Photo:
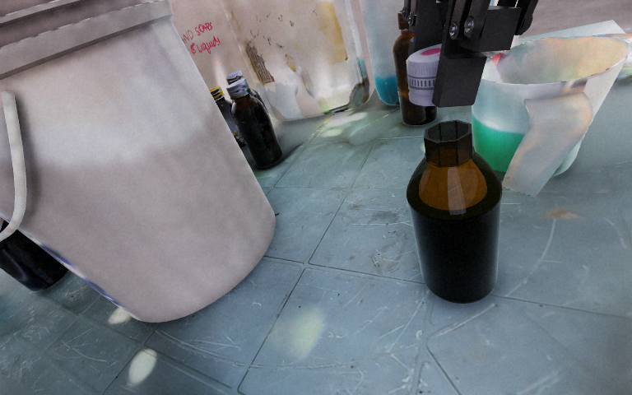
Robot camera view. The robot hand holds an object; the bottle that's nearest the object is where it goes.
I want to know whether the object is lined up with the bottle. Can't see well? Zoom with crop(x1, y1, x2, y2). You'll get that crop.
crop(390, 30, 530, 170)
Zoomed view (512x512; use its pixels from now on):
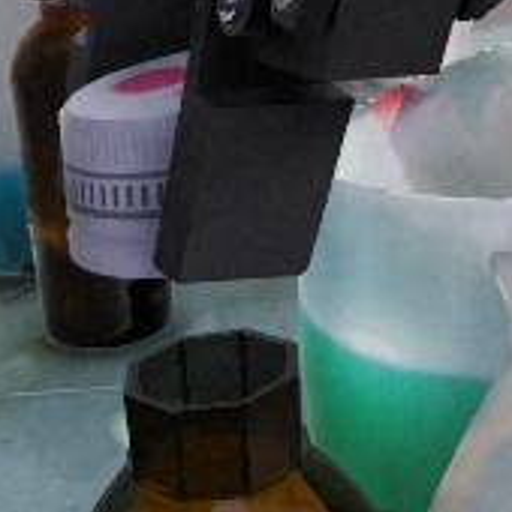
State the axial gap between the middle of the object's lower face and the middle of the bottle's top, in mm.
20.5 mm
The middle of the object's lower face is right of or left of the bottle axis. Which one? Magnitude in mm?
left, 1.5 mm
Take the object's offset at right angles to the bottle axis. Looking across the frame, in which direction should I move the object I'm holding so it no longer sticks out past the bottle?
To the right.
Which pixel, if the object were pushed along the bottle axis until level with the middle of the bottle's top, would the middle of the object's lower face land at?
(198, 372)
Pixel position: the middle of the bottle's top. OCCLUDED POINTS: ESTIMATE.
(210, 368)
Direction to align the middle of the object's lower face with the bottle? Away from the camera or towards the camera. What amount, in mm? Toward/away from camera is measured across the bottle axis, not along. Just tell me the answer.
away, 0.7 mm
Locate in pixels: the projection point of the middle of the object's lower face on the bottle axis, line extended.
(200, 226)
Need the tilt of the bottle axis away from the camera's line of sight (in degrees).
62°
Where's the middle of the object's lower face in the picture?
(187, 231)
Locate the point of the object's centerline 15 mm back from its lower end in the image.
(183, 110)
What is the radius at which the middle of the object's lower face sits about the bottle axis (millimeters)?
1.7 mm
